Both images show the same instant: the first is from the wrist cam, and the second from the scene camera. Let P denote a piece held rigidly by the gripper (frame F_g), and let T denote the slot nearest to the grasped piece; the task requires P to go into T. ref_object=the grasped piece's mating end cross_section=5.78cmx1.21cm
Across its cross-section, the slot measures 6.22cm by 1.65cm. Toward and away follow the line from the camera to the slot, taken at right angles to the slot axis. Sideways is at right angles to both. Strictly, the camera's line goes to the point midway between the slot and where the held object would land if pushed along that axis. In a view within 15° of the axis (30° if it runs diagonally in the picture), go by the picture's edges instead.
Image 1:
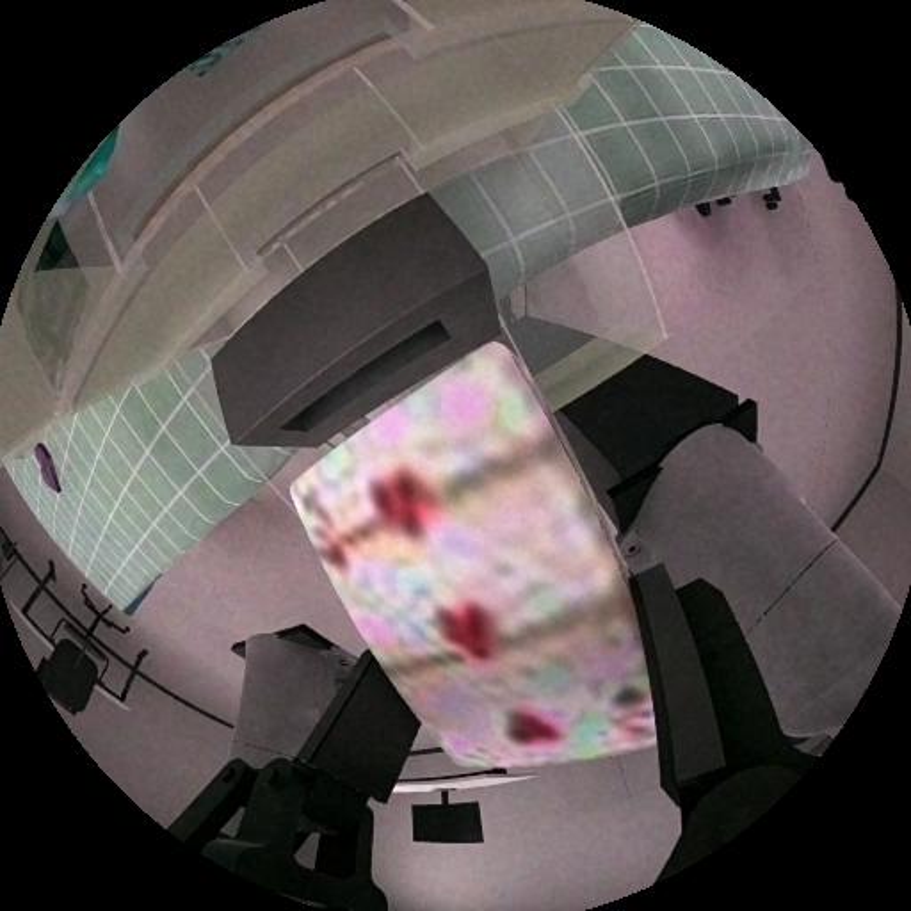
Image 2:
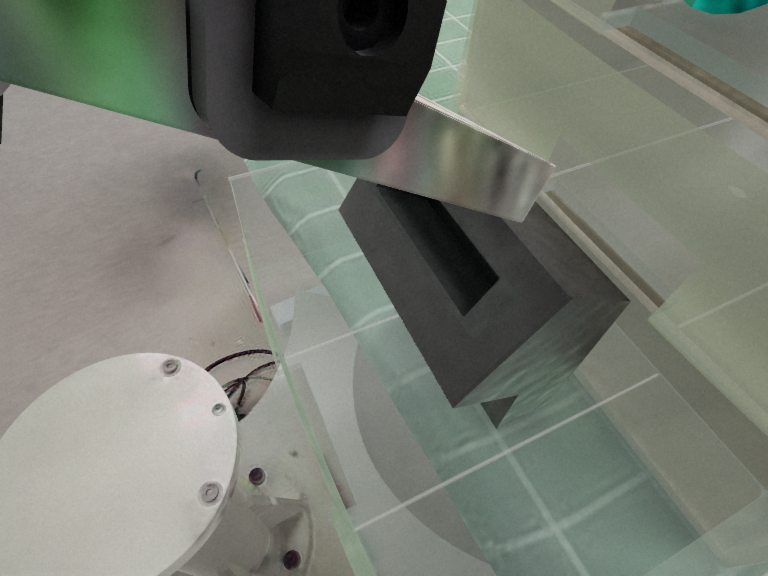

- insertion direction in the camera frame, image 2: [0.75, 0.04, 0.66]
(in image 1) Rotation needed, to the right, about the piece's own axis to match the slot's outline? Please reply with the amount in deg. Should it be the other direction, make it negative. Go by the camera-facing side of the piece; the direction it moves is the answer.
13
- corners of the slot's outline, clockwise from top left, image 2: (399,148), (499,278), (463,317), (375,186)
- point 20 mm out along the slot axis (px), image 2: (381,216)
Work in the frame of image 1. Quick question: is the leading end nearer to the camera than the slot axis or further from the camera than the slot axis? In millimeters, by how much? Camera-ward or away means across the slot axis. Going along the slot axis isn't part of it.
nearer, 33.3 mm
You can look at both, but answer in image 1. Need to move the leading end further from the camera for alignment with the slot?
yes
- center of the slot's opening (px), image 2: (428,225)
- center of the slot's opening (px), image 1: (361,381)
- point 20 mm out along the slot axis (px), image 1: (387,436)
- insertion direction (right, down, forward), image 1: [-0.46, -0.88, 0.09]
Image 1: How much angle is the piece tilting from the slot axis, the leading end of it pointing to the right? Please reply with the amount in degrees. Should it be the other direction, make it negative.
1
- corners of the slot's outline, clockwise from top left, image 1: (278,429), (438,318), (451,338), (307,431)
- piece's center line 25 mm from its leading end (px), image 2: (370,109)
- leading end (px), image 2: (452,143)
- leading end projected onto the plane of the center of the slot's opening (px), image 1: (338,328)
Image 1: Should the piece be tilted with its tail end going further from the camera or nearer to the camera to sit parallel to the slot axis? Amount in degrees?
0°
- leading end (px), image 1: (382,423)
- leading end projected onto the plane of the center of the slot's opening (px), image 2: (513,167)
